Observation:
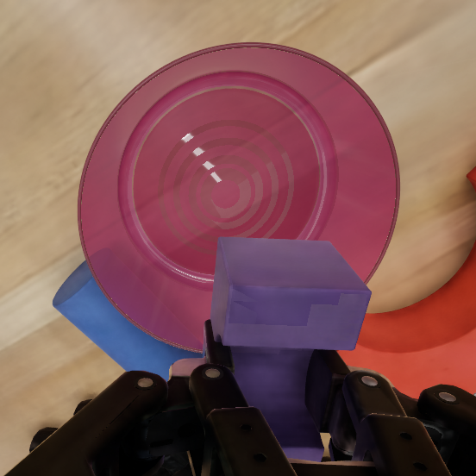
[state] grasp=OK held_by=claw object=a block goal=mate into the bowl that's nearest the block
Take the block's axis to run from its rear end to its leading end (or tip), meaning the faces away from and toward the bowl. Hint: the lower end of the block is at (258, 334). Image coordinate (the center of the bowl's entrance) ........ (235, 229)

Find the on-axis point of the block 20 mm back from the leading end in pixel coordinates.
(267, 365)
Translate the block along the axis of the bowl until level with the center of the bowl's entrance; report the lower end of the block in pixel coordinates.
(249, 302)
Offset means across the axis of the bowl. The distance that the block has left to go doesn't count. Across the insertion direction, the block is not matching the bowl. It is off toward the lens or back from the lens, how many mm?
Back from the lens, 33.1 mm.
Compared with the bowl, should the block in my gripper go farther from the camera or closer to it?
It should go closer to the camera.
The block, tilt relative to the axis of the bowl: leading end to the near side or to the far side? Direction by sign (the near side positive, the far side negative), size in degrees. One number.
-3
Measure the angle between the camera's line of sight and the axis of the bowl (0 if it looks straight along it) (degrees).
22
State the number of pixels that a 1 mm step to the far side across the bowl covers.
2.5
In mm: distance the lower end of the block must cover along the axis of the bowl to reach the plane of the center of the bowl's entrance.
23.5 mm
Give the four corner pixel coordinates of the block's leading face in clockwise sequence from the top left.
(218, 235), (330, 240), (289, 413), (200, 409)
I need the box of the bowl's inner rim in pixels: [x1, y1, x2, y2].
[81, 47, 396, 352]
